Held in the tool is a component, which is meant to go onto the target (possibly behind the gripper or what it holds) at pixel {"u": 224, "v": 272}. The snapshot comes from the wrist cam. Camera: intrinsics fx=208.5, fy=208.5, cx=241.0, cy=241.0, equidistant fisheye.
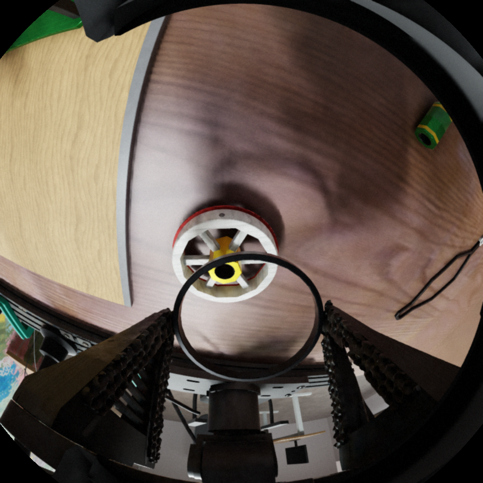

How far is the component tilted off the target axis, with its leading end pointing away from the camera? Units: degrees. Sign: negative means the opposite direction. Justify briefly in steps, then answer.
Leading end at [248, 323]
10 mm back along its center line: [249, 334]
If it were straight, that would be at [249, 340]
The difference has a component of 4.4 px toward the camera
At about 1.13 px/mm, that's 4.4 / 1.13 = 3.9 mm
Its back end leans asin(3.9 / 10) = 23° that way, so its leading end points away from the camera
Final answer: 23

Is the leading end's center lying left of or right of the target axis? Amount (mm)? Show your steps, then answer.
Leading end at [248, 323], target at [224, 272]
Gap along the axis ≈ 33.5 mm
Pushed straight on, it lands at [244, 277]
Its miss has a component of 20.0 px right
Scale that way ≈ 1.68 px/mm
Offset = 20.0 / 1.68 = 11.9 mm
Final answer: 11.9 mm right

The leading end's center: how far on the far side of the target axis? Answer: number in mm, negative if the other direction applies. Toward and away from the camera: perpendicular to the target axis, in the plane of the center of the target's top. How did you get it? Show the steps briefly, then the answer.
Leading end at [248, 323], target at [224, 272]
Gap along the axis ≈ 33.5 mm
Pushed straight on, it lands at [244, 277]
Its miss has a component of 6.3 px away from the camera
Scale that way ≈ 1.26 px/mm
Offset = 6.3 / 1.26 = 5.0 mm
Final answer: 5.0
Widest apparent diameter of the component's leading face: 144 px
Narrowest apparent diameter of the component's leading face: 123 px
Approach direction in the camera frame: [-0.04, -0.53, 0.85]
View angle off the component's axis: 31°
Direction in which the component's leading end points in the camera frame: [0.00, -0.15, 0.99]
